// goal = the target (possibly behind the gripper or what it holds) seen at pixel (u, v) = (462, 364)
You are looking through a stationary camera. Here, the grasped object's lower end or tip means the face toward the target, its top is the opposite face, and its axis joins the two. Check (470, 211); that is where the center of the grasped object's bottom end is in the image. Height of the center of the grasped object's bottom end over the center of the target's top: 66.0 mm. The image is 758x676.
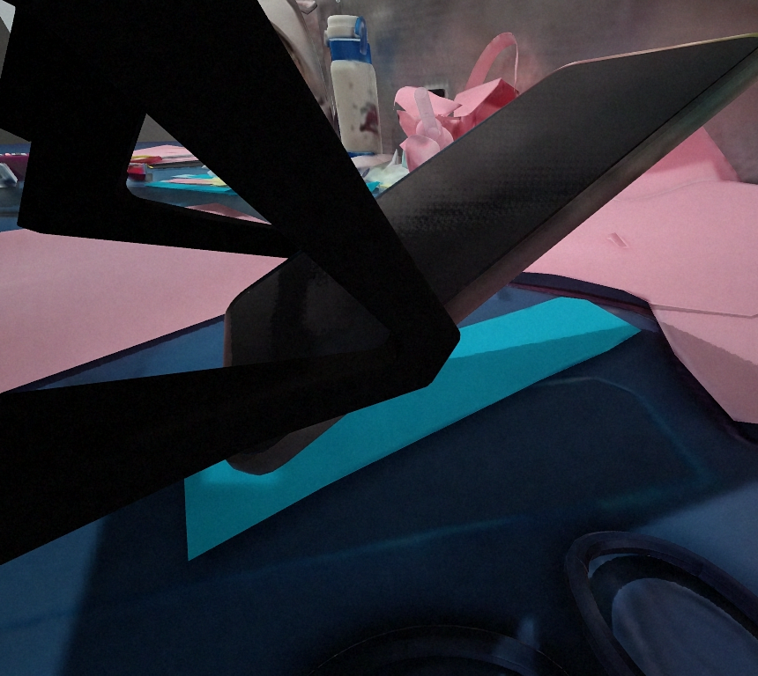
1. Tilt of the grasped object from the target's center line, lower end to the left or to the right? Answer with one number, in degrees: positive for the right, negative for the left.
22

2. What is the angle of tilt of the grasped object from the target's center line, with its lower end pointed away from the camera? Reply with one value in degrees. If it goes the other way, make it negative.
16

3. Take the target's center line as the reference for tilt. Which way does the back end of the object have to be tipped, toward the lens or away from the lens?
Away from the lens

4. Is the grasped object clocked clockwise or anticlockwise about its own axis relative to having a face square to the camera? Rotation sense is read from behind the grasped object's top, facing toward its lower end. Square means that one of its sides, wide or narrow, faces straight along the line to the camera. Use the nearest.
Anticlockwise

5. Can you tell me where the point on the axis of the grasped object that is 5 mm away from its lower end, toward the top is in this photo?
(465, 197)

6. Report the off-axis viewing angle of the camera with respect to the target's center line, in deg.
49°

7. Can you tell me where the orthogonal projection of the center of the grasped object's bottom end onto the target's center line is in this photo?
(471, 211)

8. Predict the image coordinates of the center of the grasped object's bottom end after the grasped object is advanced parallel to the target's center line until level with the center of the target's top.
(461, 364)
